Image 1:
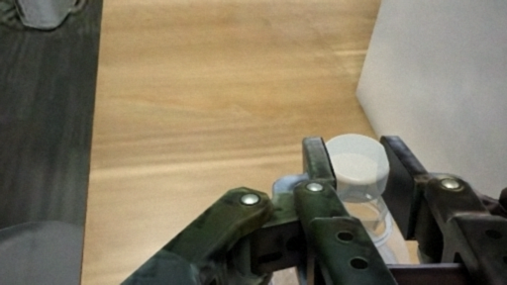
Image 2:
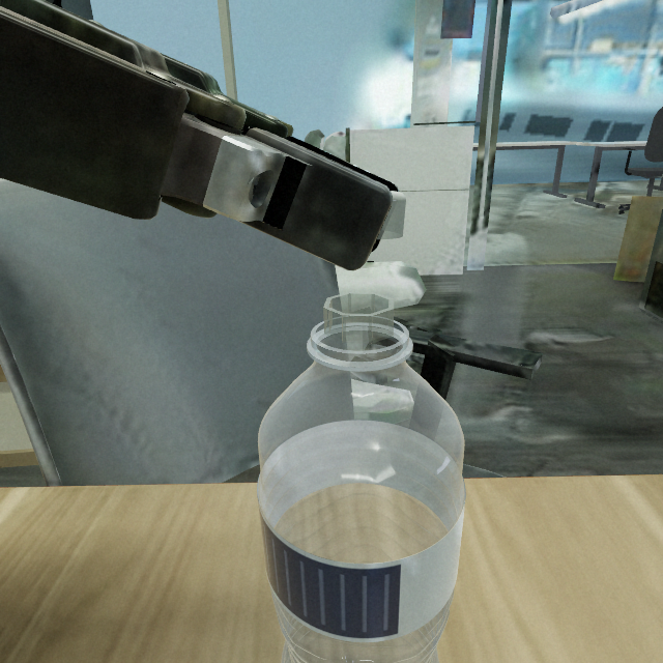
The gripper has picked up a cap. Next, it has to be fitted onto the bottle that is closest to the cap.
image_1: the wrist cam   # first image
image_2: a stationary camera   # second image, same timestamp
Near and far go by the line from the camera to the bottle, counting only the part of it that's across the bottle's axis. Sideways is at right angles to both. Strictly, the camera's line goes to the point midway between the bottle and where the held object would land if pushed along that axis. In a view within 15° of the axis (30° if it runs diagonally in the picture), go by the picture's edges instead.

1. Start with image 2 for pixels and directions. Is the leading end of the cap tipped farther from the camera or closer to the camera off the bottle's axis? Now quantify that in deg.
Closer, 5°
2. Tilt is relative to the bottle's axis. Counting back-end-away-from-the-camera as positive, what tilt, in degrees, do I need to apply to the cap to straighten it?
-5 degrees
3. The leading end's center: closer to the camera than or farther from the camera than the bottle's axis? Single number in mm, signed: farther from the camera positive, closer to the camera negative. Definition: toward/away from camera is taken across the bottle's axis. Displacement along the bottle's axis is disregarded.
+9.3
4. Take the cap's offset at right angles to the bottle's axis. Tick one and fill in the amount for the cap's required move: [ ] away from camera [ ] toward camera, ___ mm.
Toward camera, 9.3 mm
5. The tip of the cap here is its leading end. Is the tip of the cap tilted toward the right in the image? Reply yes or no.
no
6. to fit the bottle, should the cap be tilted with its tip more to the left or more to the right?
right
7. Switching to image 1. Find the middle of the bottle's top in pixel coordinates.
(364, 201)
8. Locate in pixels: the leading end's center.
(351, 176)
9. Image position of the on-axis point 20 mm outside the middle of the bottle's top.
(377, 169)
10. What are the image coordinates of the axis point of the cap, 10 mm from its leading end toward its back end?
(355, 158)
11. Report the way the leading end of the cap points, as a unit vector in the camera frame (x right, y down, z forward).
[0.04, 0.73, 0.68]
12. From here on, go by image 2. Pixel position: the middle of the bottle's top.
(359, 303)
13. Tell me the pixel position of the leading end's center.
(357, 232)
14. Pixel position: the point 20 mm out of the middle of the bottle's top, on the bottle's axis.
(359, 229)
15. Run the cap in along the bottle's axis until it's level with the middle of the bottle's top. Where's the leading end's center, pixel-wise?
(357, 292)
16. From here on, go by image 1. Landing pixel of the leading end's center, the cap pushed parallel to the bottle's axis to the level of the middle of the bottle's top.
(342, 204)
